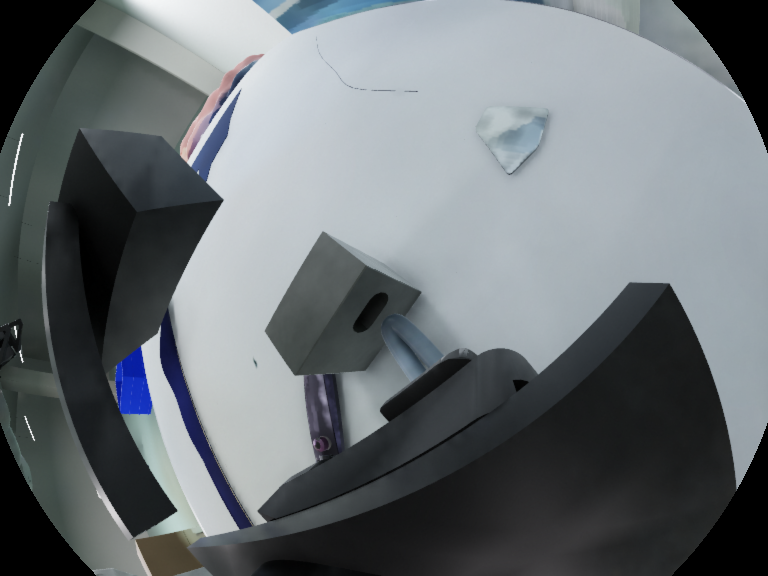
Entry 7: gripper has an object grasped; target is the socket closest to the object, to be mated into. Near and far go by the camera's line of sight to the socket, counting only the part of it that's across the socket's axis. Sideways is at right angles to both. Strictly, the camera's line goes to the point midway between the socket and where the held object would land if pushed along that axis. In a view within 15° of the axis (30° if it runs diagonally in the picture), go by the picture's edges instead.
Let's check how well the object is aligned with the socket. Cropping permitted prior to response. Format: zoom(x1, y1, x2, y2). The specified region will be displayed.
zoom(320, 240, 450, 370)
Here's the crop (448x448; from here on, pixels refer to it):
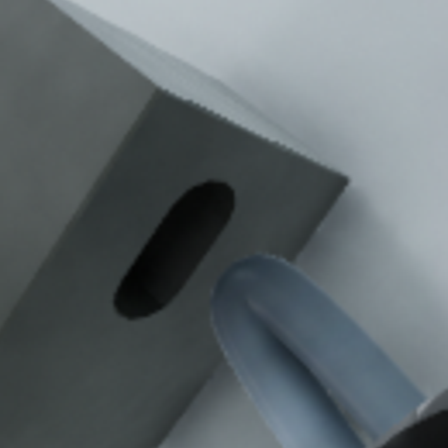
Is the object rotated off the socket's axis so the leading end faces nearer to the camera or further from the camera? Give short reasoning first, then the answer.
If it were straight, the object would be seen about 63° from end-on
It's seen about 73° from end-on
Its rear end leans 73 - 63 = 10° further from the camera, so its leading end points nearer to the camera
Answer: nearer
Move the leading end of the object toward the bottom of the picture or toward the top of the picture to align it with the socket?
down
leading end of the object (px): (229, 267)
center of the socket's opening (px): (175, 252)
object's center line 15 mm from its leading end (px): (296, 351)
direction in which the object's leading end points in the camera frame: [-0.59, -0.72, 0.38]
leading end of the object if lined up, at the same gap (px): (212, 285)
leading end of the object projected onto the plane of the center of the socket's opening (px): (192, 234)
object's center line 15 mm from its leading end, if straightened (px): (306, 335)
